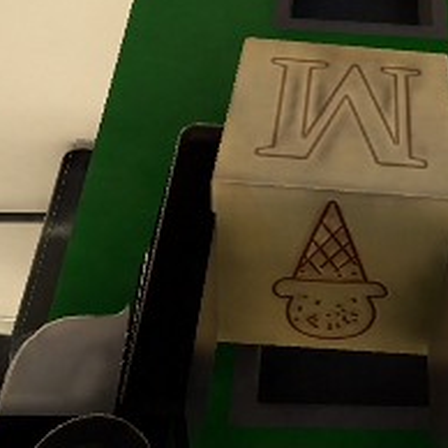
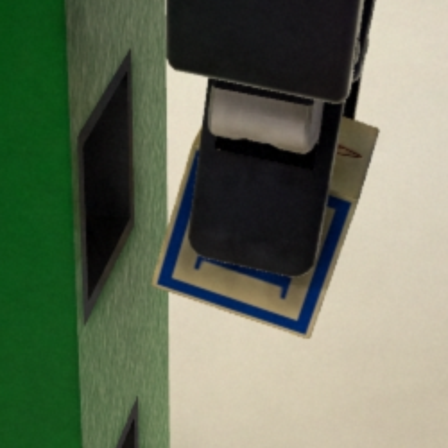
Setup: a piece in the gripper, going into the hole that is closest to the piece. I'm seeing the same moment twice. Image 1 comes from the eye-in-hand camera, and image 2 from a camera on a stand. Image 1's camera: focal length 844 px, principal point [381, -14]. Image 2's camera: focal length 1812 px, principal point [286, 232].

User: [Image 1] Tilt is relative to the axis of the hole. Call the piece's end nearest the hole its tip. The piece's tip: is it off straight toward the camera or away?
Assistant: Toward, by 14°.
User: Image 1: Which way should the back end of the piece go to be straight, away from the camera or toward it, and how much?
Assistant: Toward the camera, 14 degrees.
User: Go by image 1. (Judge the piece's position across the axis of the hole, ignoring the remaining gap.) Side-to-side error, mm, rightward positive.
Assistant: -5.6 mm
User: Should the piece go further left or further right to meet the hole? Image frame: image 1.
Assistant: right
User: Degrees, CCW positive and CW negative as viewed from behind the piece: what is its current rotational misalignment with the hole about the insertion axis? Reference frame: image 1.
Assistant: -2°
